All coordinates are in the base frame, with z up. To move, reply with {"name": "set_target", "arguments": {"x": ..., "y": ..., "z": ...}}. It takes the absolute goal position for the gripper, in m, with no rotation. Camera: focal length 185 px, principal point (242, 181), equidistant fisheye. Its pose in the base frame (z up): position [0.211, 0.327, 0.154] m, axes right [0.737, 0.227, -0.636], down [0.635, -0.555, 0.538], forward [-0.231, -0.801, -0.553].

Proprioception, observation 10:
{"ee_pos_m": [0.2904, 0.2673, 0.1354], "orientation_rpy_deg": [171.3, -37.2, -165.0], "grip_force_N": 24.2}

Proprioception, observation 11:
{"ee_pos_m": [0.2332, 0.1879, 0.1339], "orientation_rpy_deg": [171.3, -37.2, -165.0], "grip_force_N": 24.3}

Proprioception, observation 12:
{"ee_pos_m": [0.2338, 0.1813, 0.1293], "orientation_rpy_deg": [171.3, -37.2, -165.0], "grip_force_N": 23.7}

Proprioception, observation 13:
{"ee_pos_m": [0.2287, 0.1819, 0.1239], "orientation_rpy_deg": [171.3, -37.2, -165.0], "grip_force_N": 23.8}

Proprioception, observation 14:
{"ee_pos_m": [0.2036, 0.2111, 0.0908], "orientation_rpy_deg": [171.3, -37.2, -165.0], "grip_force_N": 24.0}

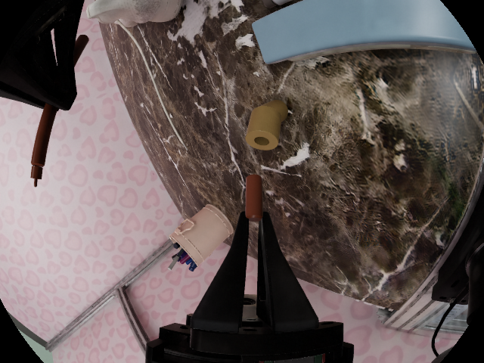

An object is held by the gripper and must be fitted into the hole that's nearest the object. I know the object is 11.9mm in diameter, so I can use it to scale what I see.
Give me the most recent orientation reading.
[171.3, -37.2, -165.0]
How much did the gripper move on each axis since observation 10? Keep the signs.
[-0.0868, -0.0562, -0.0446]
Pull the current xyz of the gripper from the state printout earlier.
[0.2036, 0.2111, 0.0908]
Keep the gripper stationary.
{"name": "set_target", "arguments": {"x": 0.2036, "y": 0.2111, "z": 0.0908}}
